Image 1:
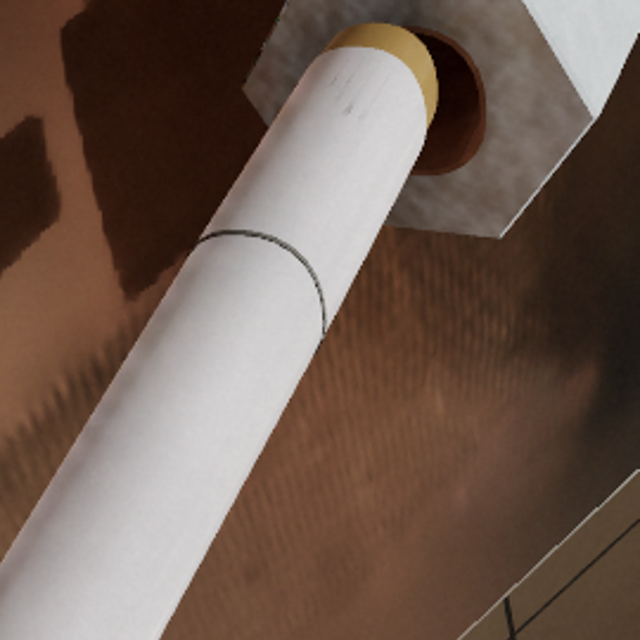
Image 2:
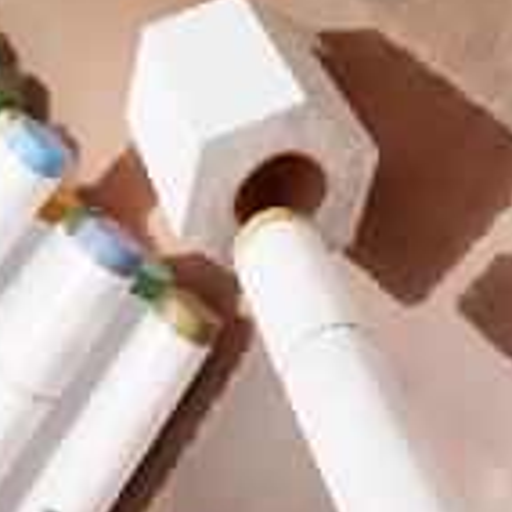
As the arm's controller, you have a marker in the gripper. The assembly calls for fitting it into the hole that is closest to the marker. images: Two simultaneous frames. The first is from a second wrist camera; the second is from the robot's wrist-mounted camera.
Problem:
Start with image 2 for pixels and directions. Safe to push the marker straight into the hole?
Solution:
Not yet. Shift the marker 0.54 cm right and 0.36 cm to the near side. Then push it straight in.
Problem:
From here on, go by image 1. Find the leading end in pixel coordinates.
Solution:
(382, 79)
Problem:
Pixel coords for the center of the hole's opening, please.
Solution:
(409, 103)
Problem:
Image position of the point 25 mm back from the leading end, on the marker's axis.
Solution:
(296, 227)
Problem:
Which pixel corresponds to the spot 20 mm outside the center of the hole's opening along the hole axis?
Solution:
(345, 220)
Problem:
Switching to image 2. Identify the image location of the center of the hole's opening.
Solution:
(280, 195)
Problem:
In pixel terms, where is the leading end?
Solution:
(268, 238)
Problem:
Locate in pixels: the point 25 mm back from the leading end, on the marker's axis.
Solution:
(309, 322)
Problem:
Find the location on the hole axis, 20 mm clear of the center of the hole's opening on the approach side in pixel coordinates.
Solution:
(313, 257)
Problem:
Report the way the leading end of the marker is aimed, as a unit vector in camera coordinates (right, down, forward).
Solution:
[-0.37, -0.54, 0.75]
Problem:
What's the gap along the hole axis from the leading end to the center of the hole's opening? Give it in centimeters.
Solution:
0.50 cm
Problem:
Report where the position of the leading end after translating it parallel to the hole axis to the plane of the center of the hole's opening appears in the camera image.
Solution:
(261, 223)
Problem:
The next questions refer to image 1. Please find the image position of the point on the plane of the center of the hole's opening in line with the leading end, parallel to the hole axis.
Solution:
(398, 51)
